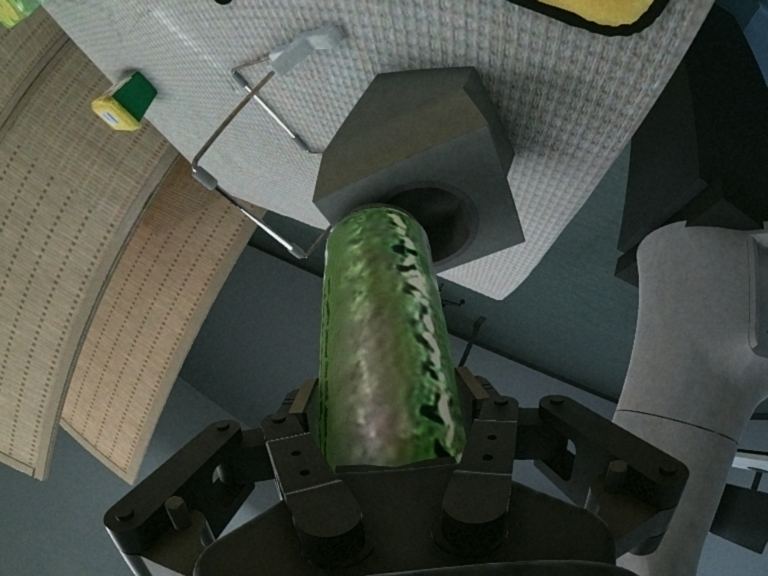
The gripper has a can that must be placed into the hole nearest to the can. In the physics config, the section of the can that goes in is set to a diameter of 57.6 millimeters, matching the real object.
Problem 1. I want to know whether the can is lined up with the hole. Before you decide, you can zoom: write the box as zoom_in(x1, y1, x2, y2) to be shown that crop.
zoom_in(120, 30, 580, 490)
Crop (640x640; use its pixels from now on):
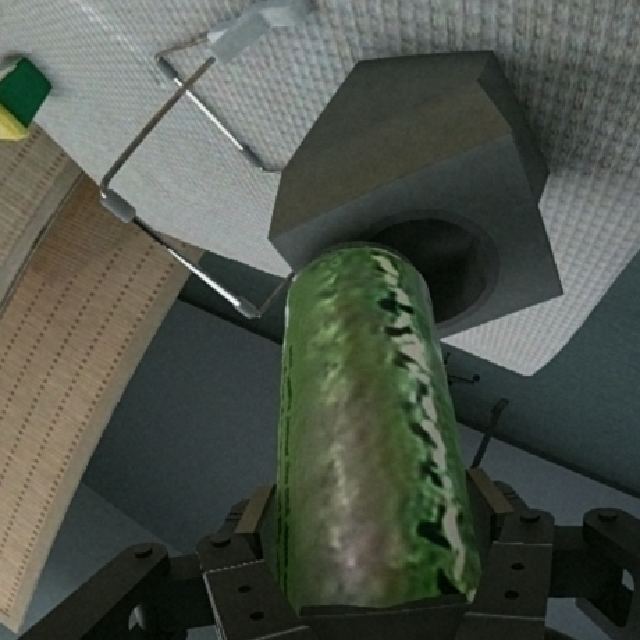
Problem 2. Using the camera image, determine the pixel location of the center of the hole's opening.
[420, 277]
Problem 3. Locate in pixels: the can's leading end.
[356, 291]
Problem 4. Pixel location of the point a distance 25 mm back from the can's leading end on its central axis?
[360, 336]
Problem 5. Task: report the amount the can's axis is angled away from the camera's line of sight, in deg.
43
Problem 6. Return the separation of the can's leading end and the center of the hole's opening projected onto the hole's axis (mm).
3.5
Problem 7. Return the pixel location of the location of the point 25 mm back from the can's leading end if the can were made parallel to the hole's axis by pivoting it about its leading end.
[358, 335]
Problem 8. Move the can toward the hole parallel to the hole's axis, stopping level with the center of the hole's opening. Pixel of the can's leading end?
[356, 285]
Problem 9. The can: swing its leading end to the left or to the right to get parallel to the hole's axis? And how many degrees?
2° right
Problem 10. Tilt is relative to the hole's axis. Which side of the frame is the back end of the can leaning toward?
Right
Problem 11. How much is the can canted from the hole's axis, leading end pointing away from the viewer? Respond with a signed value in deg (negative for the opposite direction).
-1
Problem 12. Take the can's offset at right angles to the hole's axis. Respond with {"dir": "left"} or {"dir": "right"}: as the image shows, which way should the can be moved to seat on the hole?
{"dir": "right"}
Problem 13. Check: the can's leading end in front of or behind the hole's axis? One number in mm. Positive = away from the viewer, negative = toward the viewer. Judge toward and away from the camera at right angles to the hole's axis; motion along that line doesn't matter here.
0.9
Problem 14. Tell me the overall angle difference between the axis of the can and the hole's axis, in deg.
2
